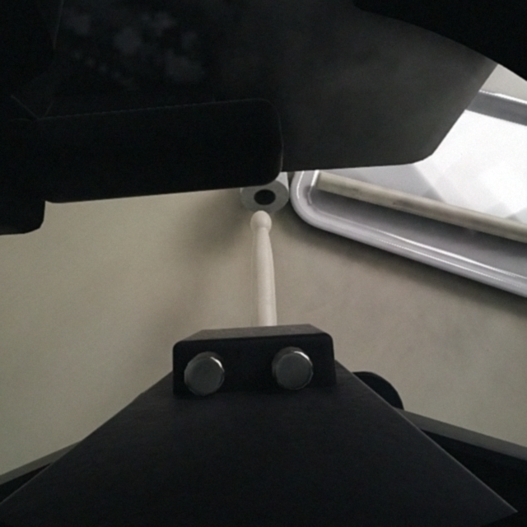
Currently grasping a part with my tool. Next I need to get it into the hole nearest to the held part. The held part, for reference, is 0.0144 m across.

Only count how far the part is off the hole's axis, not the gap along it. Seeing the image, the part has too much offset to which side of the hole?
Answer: The left

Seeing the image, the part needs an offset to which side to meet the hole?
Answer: The right
